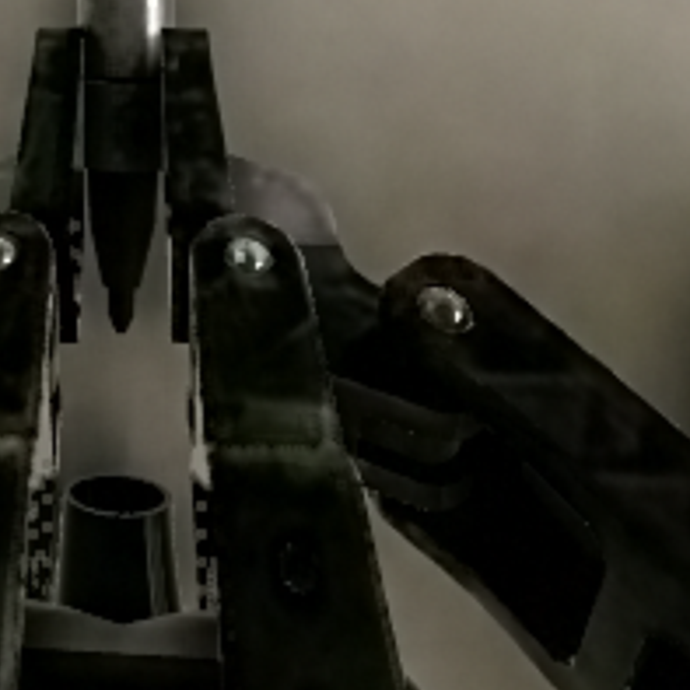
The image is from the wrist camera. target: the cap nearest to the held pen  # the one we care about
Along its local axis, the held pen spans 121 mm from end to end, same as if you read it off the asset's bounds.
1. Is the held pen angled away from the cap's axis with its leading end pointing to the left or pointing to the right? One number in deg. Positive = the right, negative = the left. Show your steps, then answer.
Leading end at (120,334)
30 mm back along its center line: (123,120)
If it were straight, that would be at (125,118)
The difference has a component of 1.6 px to the left
At about 6.37 px/mm, that's 1.6 / 6.37 = 0.3 mm
Its tail end leans asin(0.3 / 30) = 1° that way, so its leading end points to the right
So: 1
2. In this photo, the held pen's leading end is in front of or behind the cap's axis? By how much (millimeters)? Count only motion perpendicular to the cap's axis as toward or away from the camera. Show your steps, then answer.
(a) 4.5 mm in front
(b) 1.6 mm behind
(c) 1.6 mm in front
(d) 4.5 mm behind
Leading end at (120,334), cap at (117,494)
Gap along the axis ≈ 21.1 mm
Pushed straight in, it lands at (117,506)
Its miss has a component of 12.6 px toward the viewer
Scale that way ≈ 2.78 px/mm
Offset = 12.6 / 2.78 = 4.5 mm
So: a
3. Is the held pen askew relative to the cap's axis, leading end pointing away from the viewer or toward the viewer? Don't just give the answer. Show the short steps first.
If it were straight, the held pen would be seen about 79° from end-on
It's seen about 72° from end-on
Its tail end leans 79 - 72 = 7° toward the viewer, so its leading end points away from the viewer
So: away
